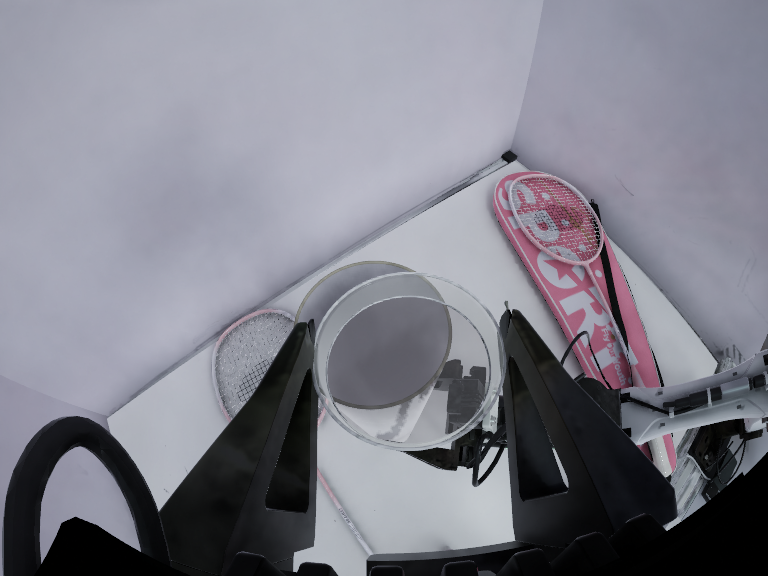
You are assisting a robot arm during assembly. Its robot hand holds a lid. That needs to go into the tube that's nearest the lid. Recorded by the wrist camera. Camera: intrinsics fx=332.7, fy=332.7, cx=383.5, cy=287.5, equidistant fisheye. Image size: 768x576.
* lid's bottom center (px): (408, 365)
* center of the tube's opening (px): (370, 328)
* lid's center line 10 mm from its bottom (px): (408, 354)
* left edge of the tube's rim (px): (295, 334)
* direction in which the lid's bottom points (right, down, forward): [0.06, 0.58, 0.81]
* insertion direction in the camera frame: [0.04, 0.49, 0.87]
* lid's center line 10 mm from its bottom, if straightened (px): (409, 357)
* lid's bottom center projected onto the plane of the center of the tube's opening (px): (408, 368)
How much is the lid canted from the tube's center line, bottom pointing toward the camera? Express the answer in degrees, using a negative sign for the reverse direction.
6
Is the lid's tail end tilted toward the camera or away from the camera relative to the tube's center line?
away
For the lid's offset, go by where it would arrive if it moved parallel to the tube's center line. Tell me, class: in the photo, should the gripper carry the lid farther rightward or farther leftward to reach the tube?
It should carry it farther leftward.
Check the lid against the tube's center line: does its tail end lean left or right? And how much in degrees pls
0 degrees
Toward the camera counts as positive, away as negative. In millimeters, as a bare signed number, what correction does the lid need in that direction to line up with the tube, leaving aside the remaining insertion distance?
-18
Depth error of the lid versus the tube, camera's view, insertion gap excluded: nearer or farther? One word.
nearer
